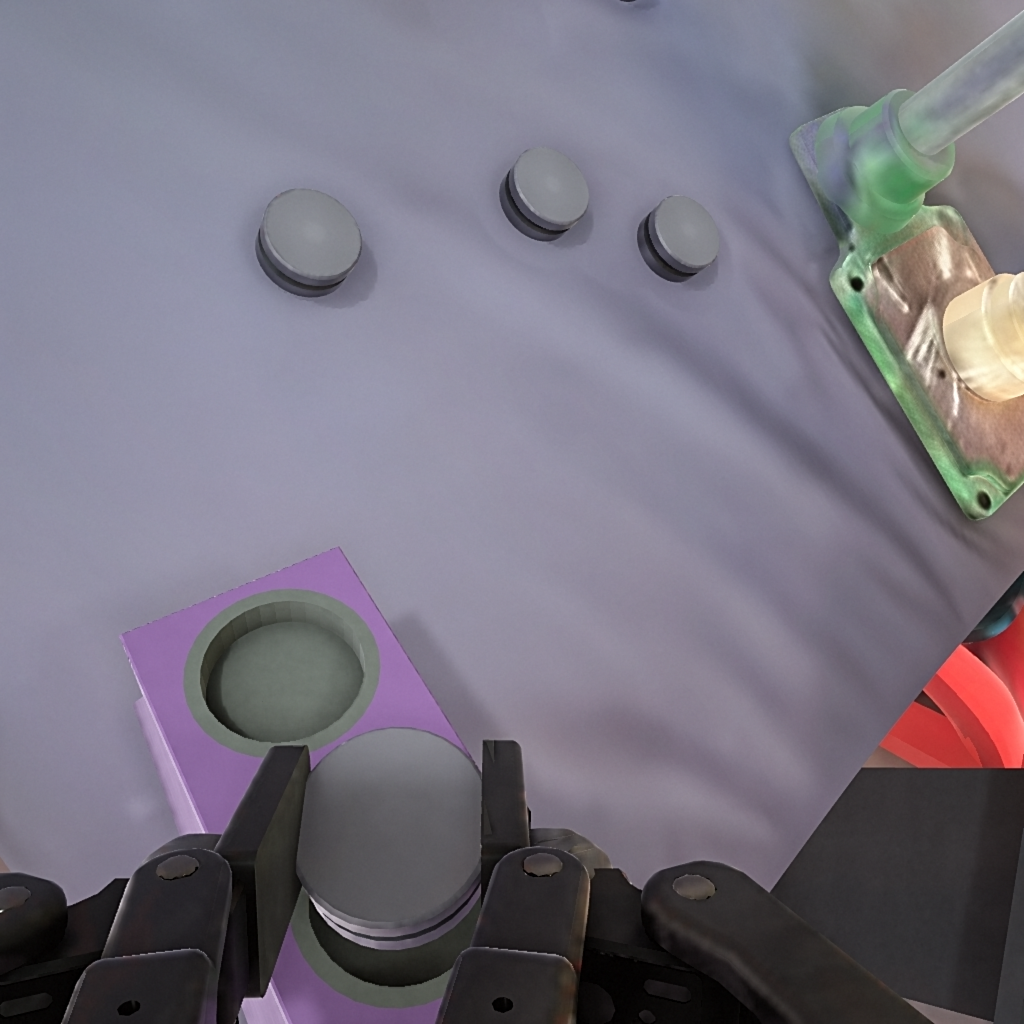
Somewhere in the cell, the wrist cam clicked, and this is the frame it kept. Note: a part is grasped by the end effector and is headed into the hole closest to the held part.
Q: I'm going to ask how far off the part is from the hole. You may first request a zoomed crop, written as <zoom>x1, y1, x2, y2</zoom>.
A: <zoom>140, 674, 490, 1024</zoom>
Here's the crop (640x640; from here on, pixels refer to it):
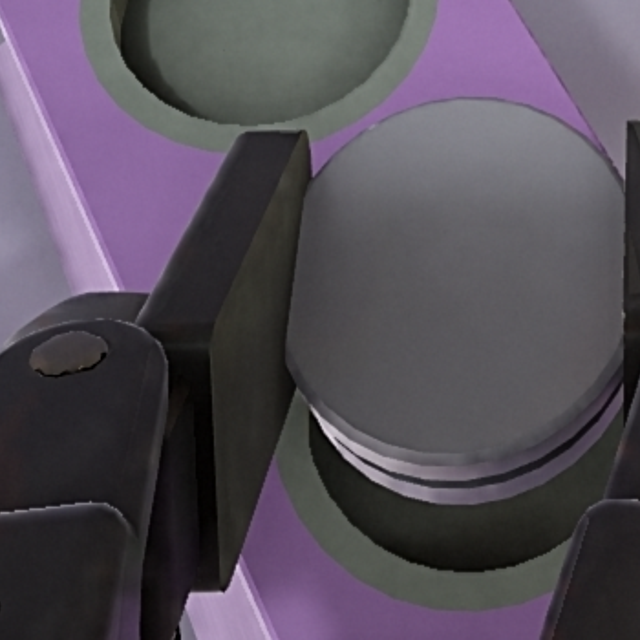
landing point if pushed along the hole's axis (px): (467, 405)
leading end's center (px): (473, 324)
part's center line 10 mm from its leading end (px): (465, 288)
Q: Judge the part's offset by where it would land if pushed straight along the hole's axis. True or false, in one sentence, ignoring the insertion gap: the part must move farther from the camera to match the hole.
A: True, it must move farther from the camera.
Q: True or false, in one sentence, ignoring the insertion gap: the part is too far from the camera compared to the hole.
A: False, it is not too far from the camera.
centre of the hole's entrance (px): (476, 386)
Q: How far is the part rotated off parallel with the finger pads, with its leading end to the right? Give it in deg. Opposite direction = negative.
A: 0
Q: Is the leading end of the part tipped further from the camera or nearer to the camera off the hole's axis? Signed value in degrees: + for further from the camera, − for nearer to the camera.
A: 1
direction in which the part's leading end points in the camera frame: [-0.02, 0.63, 0.78]
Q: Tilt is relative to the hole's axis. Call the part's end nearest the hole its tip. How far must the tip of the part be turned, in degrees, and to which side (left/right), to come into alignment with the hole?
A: 6 degrees, left
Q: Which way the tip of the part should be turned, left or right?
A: It should be turned to the left.
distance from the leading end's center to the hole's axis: 2 mm
